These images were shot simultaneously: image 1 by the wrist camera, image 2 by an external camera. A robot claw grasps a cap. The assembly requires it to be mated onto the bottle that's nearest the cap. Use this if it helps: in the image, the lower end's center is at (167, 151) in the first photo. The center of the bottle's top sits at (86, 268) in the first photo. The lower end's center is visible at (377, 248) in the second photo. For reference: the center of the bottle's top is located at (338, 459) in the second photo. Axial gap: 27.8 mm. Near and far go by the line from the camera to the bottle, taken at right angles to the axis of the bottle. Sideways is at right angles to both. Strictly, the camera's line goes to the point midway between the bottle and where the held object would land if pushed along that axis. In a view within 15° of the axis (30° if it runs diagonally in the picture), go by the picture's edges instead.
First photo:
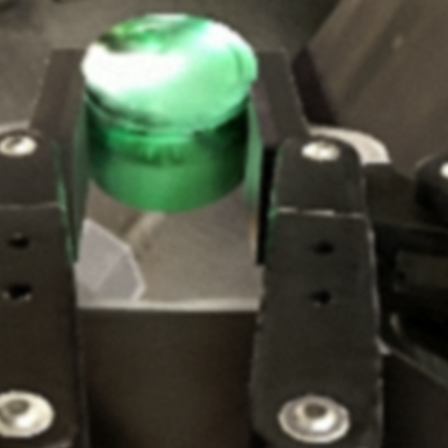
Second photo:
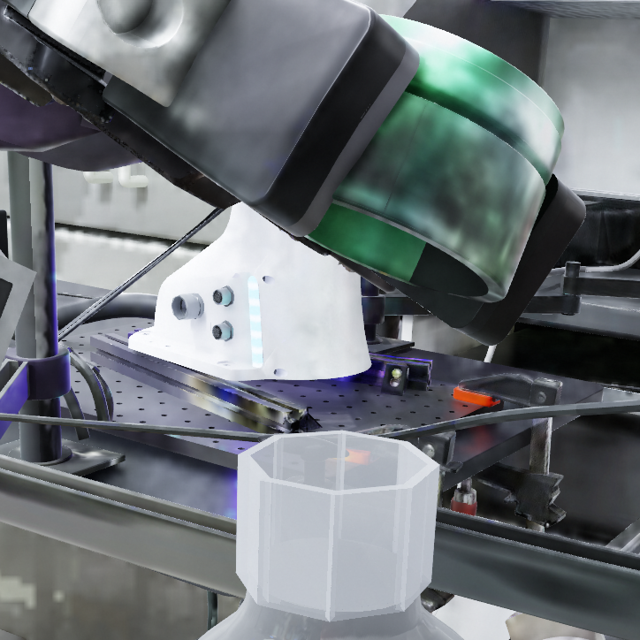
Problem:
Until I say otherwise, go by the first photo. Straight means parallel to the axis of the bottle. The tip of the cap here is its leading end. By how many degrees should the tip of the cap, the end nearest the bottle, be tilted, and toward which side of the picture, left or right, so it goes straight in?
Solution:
25° to the left

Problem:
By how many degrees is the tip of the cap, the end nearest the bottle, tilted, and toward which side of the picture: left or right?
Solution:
25° to the right

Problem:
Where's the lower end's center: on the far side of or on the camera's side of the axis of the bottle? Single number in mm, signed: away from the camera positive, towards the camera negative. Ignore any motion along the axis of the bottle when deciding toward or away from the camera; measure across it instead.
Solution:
+8.7

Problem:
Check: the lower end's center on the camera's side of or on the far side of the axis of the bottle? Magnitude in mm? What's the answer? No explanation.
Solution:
8.7 mm to the far side
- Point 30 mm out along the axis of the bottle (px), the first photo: (157, 170)
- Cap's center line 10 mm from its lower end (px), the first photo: (167, 109)
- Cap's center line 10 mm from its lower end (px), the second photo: (411, 166)
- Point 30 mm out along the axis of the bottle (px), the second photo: (348, 218)
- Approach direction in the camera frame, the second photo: [-0.05, 0.96, 0.29]
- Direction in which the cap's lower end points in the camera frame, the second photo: [-0.38, 0.93, -0.05]
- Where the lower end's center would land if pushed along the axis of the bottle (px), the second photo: (366, 482)
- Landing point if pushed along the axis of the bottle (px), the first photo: (102, 240)

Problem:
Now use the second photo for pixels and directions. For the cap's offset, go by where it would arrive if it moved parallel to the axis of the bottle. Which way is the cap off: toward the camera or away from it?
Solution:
Toward the camera, 8.0 mm.

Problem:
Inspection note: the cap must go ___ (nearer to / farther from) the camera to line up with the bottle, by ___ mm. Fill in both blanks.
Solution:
Farther from, 8.0 mm
